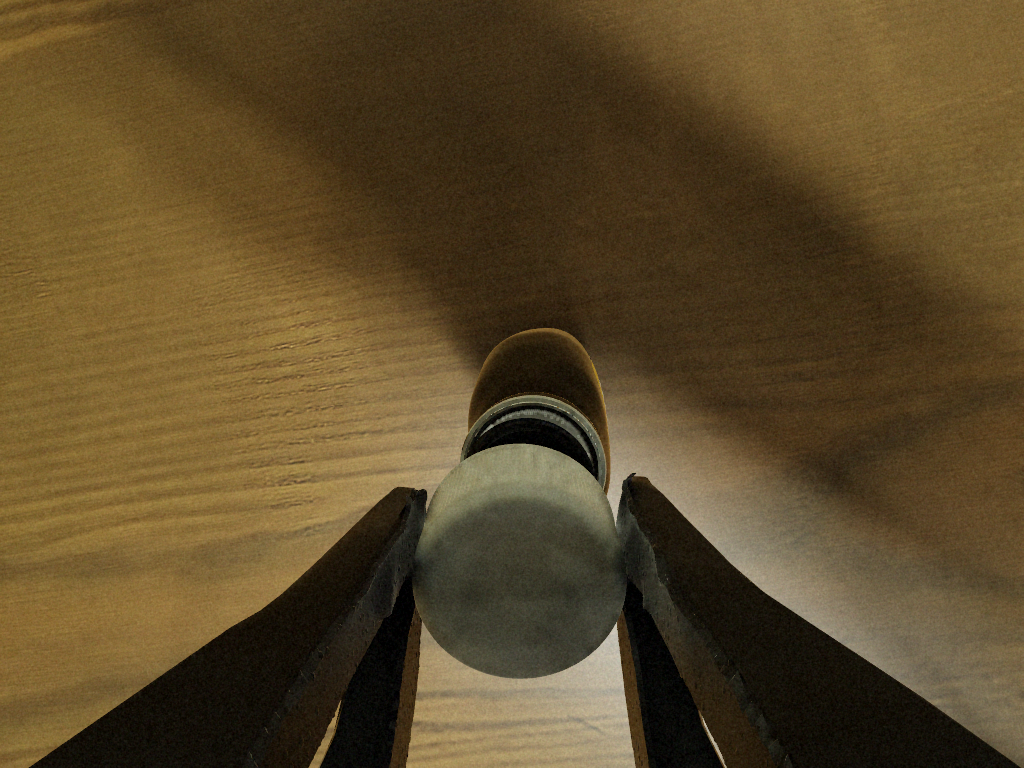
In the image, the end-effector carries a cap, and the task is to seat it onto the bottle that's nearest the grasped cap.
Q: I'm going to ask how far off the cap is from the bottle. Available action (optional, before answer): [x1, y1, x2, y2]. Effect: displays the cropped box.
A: [330, 340, 680, 690]
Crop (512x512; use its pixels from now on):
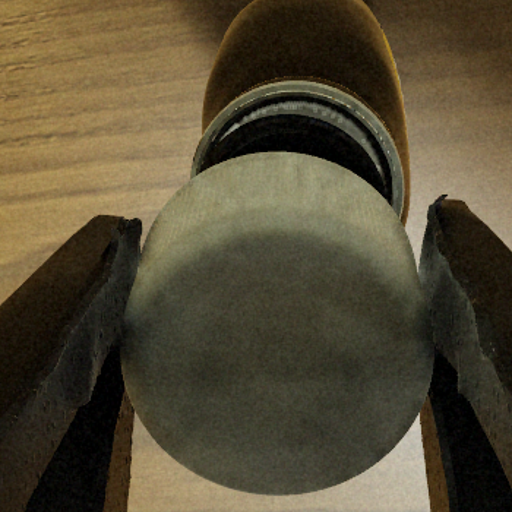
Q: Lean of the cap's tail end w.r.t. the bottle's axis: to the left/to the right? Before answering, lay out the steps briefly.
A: Leading end at (277, 283)
10 mm back along its center line: (277, 330)
If it were straight, that would be at (267, 319)
The difference has a component of 12.1 px to the right
At about 10.48 px/mm, that's 12.1 / 10.48 = 1.2 mm
Its tail end leans asin(1.2 / 10) = 7° that way, so its leading end points to the left
=> right
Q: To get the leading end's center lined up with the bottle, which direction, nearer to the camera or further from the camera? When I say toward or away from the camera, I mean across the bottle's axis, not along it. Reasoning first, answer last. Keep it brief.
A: Leading end at (277, 283), bottle at (288, 212)
Gap along the axis ≈ 14.6 mm
Pushed straight on, it lands at (288, 242)
Its miss has a component of 28.4 px further from the camera
Scale that way ≈ 7.9 px/mm
Offset = 28.4 / 7.9 = 3.6 mm
=> nearer
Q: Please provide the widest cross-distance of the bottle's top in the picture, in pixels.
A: 200
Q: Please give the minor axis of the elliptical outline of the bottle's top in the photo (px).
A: 191
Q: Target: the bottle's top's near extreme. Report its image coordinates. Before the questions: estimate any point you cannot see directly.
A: (315, 118)
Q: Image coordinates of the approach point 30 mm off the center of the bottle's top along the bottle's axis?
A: (261, 302)
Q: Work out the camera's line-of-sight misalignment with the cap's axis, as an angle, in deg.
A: 26
